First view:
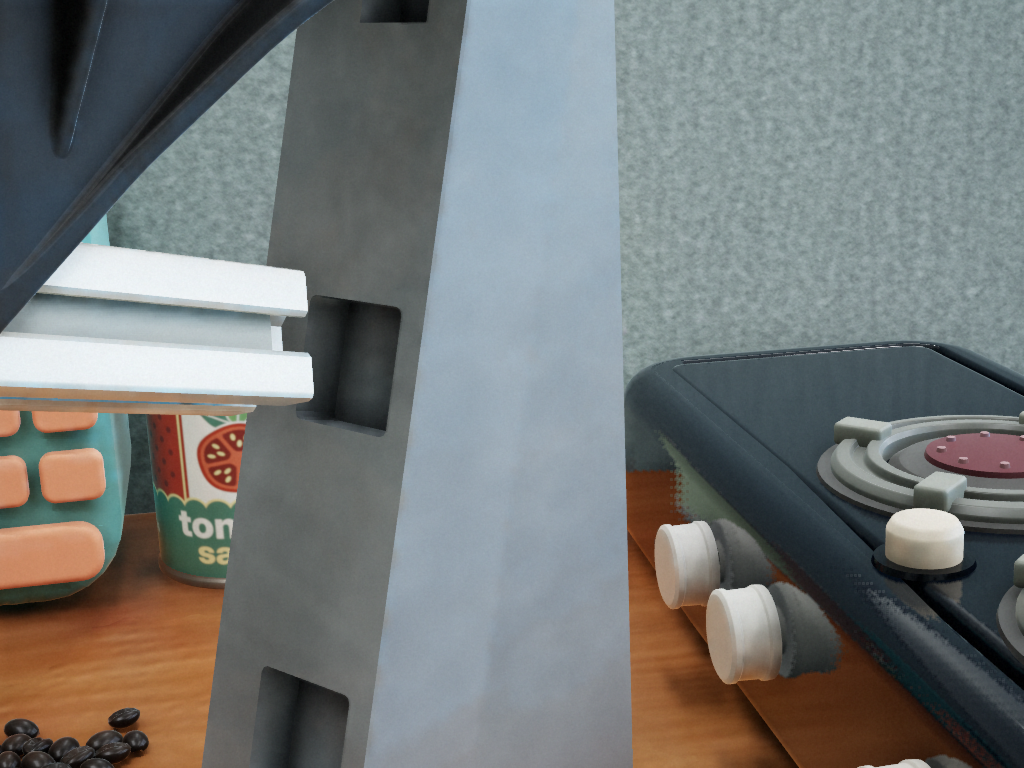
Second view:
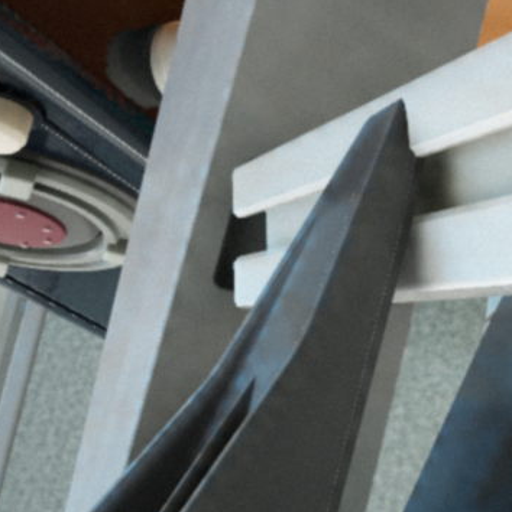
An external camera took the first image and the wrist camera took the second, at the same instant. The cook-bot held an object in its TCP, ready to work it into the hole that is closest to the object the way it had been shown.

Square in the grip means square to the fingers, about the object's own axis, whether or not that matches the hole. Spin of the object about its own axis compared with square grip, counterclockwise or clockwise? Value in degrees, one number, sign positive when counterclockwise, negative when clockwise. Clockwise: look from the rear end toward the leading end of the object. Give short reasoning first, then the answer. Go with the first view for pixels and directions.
Across its leading end, its midline runs from (259, 280) to (268, 408)
Square in the fingers, that would run from (272, 279) to (256, 408)
So it's rolled about 16° counterclockwise
Final answer: 16

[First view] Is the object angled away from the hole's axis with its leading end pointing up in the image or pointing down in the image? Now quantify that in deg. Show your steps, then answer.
Leading end at (264, 344)
30 mm back along its center line: (112, 333)
If it were straight, that would be at (112, 331)
The difference has a component of 1.6 px down in the image
At about 6.76 px/mm, that's 1.6 / 6.76 = 0.2 mm
Its rear end leans asin(0.2 / 30) = 0° that way
Final answer: 0°

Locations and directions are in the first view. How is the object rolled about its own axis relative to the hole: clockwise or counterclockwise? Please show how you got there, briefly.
Across its leading end, its midline runs from (259, 280) to (268, 408)
Matched to the hole, that would run from (272, 279) to (256, 408)
So it's rolled about 16° counterclockwise
Final answer: counterclockwise

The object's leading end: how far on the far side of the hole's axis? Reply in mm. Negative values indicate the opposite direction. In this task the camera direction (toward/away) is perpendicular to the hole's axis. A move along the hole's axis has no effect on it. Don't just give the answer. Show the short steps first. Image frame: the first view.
The first view: leading end at (264, 344), hole at (347, 364)
The second view: leading end at (303, 236), hole at (293, 237)
Let g be the gap along the axis, d the offset away from the first view's camera, and s the offset downward in the first view
s ≈ -2.3 mm
In the first view it looks 13.6 mm out along the axis: 0.7 g + 0.71 d = 13.6
In the second view it looks 1.5 mm out along the axis: 0.28 g + 0.88 d + 0.38 s = 1.5
Solving: g = 24.6 mm, d = -5.1 mm
Final answer: -5.1

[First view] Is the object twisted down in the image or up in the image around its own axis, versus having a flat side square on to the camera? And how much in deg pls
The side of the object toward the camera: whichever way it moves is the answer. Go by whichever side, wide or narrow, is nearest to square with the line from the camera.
up, 12°

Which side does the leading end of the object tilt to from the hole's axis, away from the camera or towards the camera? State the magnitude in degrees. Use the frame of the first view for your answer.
0°
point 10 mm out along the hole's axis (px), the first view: (306, 361)
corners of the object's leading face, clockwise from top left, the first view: (216, 291), (304, 268), (314, 400), (225, 417)
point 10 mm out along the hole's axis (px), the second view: (309, 233)
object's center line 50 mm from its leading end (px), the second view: (423, 207)
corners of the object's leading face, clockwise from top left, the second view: (232, 166), (367, 168), (371, 304), (234, 308)
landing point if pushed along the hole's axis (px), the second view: (262, 245)
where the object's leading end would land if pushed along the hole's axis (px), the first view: (368, 353)

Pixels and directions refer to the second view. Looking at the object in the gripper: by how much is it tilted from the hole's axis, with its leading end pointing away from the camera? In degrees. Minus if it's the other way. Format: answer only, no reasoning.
0

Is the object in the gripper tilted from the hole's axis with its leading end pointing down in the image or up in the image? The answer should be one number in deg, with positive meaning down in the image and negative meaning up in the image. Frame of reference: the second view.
0
